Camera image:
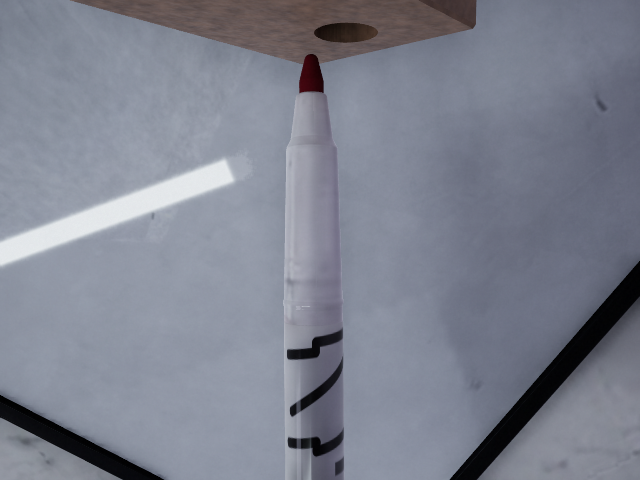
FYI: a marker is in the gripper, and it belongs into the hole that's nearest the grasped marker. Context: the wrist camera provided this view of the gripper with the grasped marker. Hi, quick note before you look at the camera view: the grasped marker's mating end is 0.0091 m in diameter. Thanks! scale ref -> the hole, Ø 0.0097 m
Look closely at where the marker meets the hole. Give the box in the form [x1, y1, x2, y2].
[190, 0, 500, 310]
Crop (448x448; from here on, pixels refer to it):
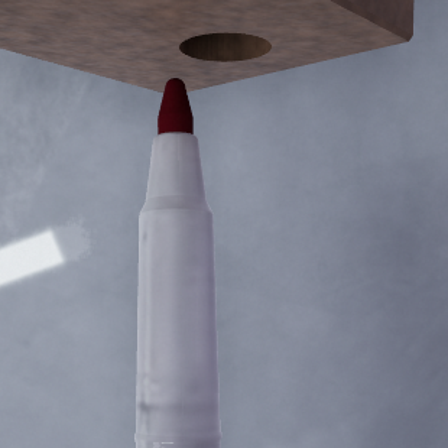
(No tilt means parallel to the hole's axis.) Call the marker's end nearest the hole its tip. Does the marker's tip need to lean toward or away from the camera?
It needs to lean toward the camera.
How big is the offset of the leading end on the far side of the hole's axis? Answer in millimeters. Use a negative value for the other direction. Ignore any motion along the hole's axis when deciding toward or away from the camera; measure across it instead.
1.6
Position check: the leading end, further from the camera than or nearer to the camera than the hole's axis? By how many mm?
Further, 1.6 mm
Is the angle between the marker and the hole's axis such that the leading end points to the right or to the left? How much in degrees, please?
Left, 1.0°
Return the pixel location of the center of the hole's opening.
(225, 48)
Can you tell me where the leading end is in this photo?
(175, 79)
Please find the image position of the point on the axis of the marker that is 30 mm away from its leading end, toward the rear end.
(177, 357)
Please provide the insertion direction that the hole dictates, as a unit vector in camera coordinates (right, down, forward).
[0.01, -1.00, -0.07]
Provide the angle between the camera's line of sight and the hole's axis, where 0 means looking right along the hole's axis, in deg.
73.0°
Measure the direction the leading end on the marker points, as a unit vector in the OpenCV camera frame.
[-0.01, -1.00, -0.01]
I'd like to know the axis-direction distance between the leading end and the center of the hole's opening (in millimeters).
2.8 mm
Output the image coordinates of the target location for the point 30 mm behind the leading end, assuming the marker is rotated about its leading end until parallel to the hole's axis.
(173, 356)
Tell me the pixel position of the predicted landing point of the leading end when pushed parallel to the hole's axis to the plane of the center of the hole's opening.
(175, 52)
